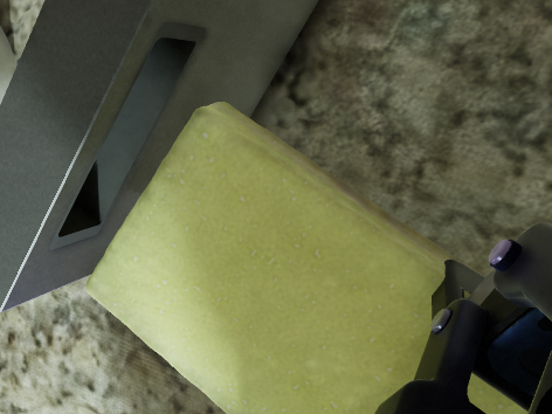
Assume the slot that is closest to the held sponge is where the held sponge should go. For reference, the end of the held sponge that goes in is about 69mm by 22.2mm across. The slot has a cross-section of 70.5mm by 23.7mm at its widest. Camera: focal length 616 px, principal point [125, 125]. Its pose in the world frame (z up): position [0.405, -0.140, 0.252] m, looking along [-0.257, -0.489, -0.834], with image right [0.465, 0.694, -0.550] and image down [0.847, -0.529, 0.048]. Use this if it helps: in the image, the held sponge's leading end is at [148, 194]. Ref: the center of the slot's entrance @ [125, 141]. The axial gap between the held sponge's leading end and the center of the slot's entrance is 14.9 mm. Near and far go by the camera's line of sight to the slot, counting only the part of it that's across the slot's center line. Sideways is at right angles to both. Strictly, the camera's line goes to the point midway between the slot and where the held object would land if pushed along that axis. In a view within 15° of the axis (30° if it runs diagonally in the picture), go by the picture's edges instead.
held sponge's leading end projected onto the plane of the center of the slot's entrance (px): [113, 166]

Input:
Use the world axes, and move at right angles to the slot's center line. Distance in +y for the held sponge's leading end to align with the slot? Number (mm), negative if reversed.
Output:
9

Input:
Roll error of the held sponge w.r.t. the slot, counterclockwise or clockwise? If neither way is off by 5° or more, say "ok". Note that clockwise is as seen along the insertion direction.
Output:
ok
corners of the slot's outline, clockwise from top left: [157, 36], [197, 41], [100, 224], [55, 238]
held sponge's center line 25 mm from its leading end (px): [215, 246]

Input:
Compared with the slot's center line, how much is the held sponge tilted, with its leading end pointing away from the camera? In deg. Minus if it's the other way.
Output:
-9
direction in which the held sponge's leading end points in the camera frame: [-0.77, -0.57, 0.30]
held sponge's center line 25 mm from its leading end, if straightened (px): [212, 246]

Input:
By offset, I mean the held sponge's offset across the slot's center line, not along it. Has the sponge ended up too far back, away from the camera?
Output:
Yes

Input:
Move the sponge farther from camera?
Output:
No

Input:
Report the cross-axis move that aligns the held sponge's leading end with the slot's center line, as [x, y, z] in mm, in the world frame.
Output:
[-4.0, 8.6, 0.2]

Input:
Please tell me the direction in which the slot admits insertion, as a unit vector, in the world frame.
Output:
[-0.90, -0.43, 0.00]
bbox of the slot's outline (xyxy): [55, 36, 197, 238]

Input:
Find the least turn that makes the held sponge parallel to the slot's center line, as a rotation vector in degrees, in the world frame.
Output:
[4, -7, 3]
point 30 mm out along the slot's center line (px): [201, 199]
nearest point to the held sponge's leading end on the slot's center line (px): [161, 168]
